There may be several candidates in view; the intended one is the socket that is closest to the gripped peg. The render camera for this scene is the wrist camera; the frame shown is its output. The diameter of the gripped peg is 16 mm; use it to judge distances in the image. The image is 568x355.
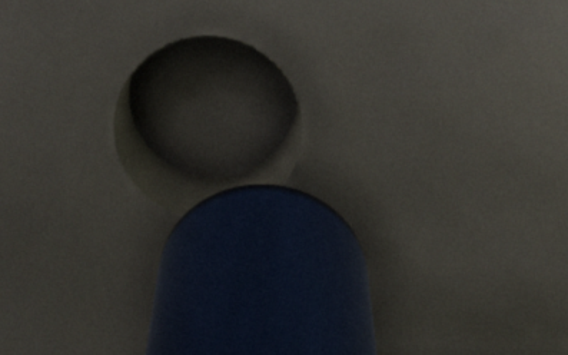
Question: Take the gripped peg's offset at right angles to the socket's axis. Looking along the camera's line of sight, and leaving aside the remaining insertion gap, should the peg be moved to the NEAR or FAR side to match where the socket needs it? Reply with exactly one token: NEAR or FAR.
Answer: NEAR

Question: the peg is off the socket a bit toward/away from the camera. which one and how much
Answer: away, 6.1 mm

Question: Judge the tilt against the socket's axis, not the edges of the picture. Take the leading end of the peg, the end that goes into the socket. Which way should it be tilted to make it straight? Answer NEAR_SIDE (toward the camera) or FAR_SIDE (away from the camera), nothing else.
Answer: FAR_SIDE

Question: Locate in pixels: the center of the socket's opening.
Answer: (207, 128)

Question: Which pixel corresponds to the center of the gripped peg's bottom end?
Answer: (262, 275)

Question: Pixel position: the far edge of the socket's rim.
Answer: (201, 219)

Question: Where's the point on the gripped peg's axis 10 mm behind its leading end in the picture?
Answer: (261, 352)

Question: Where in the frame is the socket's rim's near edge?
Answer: (214, 36)

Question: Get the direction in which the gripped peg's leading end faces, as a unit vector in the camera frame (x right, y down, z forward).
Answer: [0.03, -0.28, 0.96]

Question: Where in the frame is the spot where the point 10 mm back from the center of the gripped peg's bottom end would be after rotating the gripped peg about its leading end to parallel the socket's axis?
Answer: (262, 326)

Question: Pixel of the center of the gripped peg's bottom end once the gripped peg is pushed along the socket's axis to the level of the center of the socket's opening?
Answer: (263, 198)
